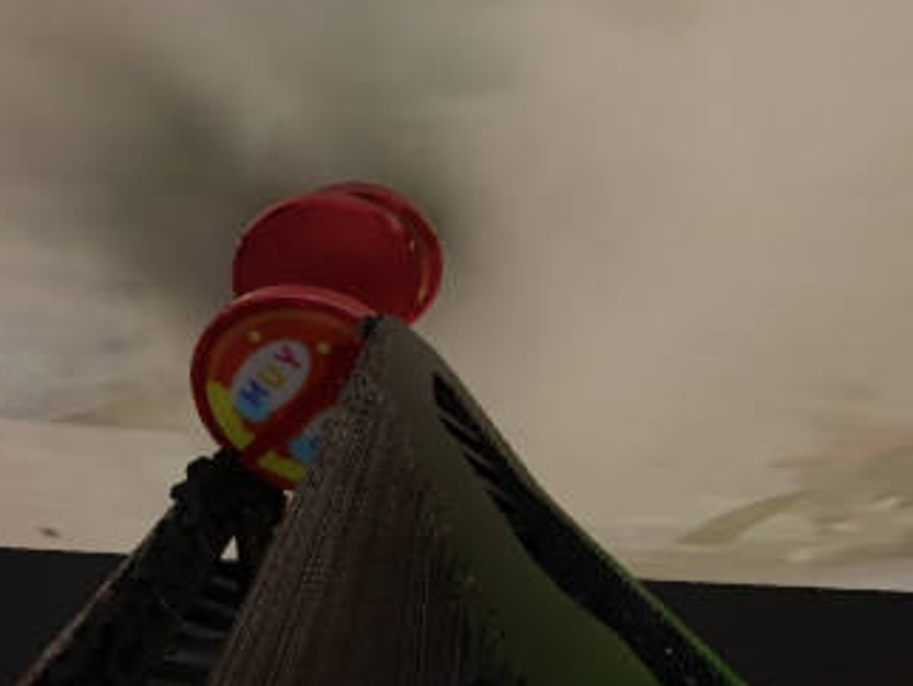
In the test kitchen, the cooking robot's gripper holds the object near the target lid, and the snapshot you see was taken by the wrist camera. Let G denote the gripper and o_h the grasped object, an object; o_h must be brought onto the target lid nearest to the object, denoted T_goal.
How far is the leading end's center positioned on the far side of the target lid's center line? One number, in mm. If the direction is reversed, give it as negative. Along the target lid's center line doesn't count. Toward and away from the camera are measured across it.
2.3
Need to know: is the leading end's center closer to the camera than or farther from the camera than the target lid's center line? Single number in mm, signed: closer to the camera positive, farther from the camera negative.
-2.3
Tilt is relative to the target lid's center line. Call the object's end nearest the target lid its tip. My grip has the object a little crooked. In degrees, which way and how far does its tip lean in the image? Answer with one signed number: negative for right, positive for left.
-13°
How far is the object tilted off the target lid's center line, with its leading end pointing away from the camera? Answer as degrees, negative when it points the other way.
11
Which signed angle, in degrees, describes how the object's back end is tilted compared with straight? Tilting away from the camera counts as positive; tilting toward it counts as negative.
-11°
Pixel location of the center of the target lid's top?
(326, 290)
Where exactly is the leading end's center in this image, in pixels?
(308, 397)
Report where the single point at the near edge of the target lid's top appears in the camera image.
(335, 197)
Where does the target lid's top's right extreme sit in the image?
(419, 299)
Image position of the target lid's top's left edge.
(231, 280)
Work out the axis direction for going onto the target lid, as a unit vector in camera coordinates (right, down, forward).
[0.01, -0.70, 0.72]
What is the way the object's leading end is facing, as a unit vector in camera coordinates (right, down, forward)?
[0.21, -0.51, 0.83]
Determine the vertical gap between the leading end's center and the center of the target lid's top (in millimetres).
37.4 mm
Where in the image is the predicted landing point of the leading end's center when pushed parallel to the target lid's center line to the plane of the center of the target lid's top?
(318, 296)
